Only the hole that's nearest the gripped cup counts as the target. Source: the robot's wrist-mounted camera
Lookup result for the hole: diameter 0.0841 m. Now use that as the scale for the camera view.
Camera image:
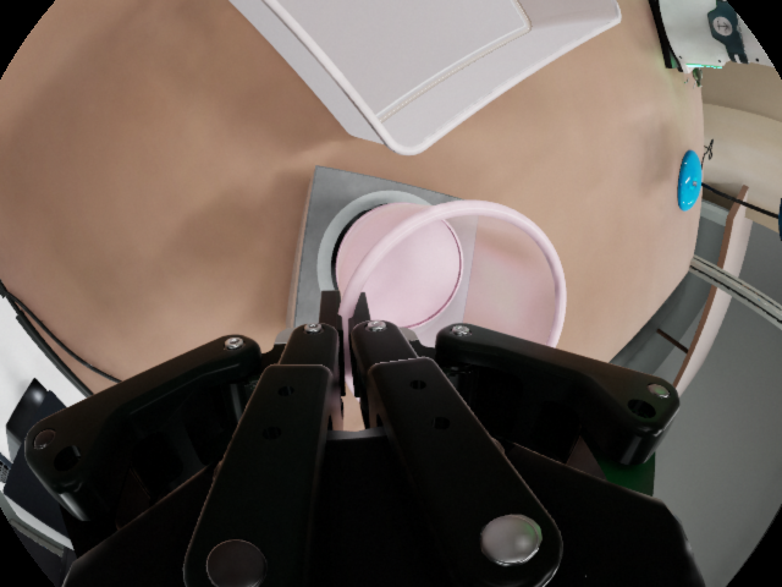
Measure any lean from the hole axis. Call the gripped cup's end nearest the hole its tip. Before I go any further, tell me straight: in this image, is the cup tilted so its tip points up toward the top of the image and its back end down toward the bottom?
Yes
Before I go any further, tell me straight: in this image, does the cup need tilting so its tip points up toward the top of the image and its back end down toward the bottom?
No
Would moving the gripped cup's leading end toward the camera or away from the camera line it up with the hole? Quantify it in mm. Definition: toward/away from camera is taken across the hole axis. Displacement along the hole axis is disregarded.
toward, 0.9 mm
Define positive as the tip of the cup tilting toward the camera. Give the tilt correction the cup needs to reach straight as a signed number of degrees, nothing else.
5
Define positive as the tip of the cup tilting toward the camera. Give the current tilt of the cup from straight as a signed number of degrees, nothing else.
-5
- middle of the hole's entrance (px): (394, 267)
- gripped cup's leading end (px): (401, 268)
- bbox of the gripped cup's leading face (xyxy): [335, 202, 461, 328]
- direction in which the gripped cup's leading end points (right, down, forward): [-0.22, -0.31, 0.93]
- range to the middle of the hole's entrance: 20.2 cm
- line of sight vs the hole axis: 21 degrees
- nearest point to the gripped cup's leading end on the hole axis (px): (400, 268)
